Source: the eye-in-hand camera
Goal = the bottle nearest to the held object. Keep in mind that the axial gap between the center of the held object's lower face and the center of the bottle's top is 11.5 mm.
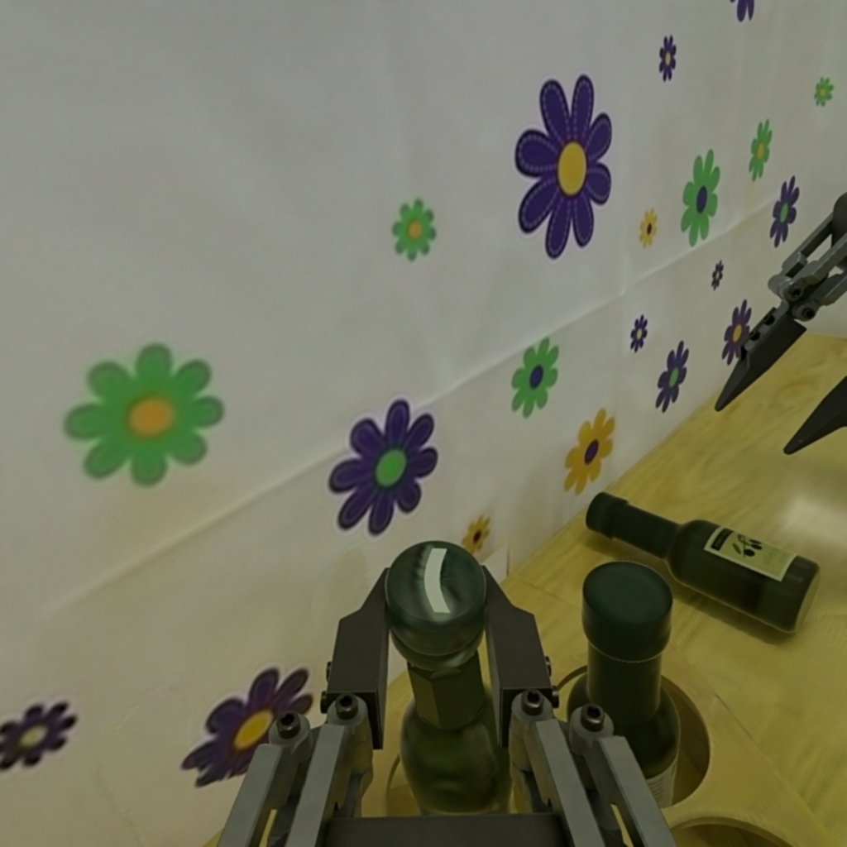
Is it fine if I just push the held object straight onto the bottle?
No. Swing the held object's top 4 deg left and 13 deg farther from the camera, pivoting on its lower end. Then push it straight on.

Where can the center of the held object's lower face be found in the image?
(436, 626)

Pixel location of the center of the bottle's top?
(440, 649)

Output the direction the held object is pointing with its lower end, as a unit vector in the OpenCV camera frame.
[0.03, 0.74, 0.67]

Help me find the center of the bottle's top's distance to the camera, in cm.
21.4 cm

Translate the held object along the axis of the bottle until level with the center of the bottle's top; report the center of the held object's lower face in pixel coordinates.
(441, 649)
